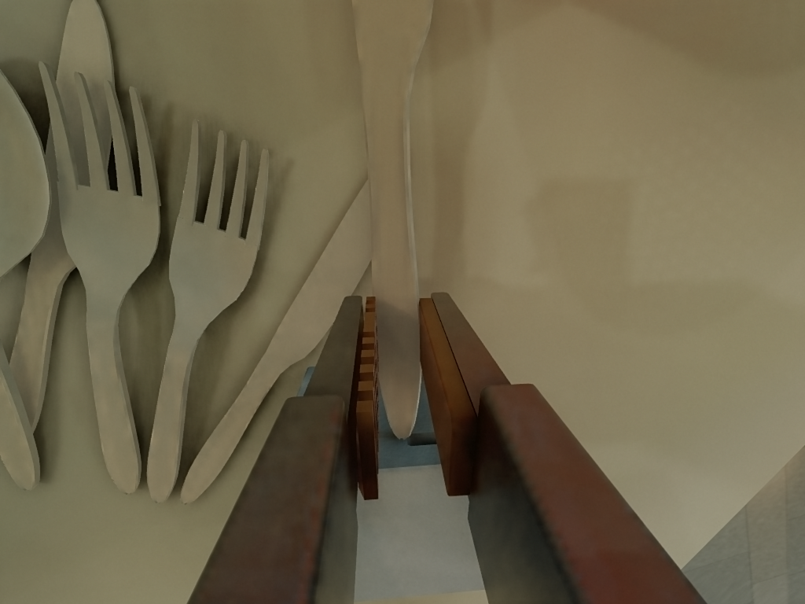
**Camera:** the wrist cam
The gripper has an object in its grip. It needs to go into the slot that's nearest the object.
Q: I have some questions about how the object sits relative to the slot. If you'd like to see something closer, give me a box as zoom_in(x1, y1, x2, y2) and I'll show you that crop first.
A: zoom_in(350, 290, 530, 470)
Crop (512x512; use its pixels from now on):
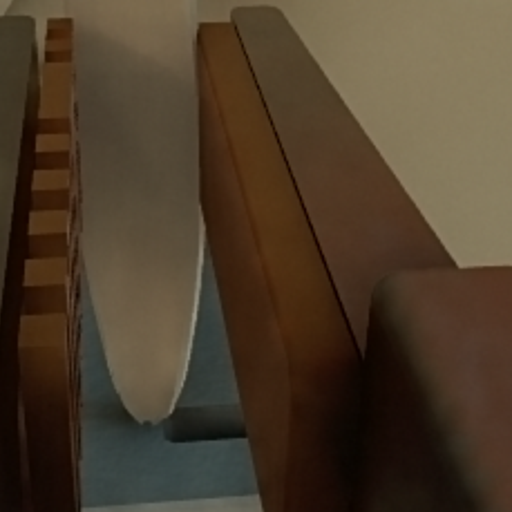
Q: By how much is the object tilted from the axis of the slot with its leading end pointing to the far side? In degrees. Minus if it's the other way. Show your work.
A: Leading end at (151, 414)
30 mm back along its center line: (135, 120)
If it were straight, that would be at (138, 121)
The difference has a component of 1.1 px to the far side
At about 5.31 px/mm, that's 1.1 / 5.31 = 0.2 mm
Its rear end leans asin(0.2 / 30) = 0° that way
Answer: 0
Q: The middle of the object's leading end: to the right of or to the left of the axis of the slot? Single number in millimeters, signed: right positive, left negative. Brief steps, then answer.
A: Leading end at (151, 414), slot at (230, 420)
Gap along the axis ≈ 0.6 mm
Pushed straight in, it lands at (151, 419)
Its miss has a component of 79.0 px left
Scale that way ≈ 10.81 px/mm
Offset = 79.0 / 10.81 = 7.3 mm
Answer: -7.3
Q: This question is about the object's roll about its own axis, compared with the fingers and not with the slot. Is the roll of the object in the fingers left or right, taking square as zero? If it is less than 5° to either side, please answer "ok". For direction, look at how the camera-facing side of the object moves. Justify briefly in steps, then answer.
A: Across its leading end, its midline runs from (128, 410) to (174, 418)
Square in the fingers, that would run from (127, 416) to (175, 412)
So it's rolled about 19° left
Answer: Left
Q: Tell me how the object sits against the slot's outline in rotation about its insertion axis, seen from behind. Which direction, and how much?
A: Clockwise, 19 degrees
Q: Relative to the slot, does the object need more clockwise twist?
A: No.
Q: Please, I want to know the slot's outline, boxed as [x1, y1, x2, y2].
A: [161, 399, 302, 443]
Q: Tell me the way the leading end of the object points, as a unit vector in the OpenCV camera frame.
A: [0.04, 0.94, 0.34]
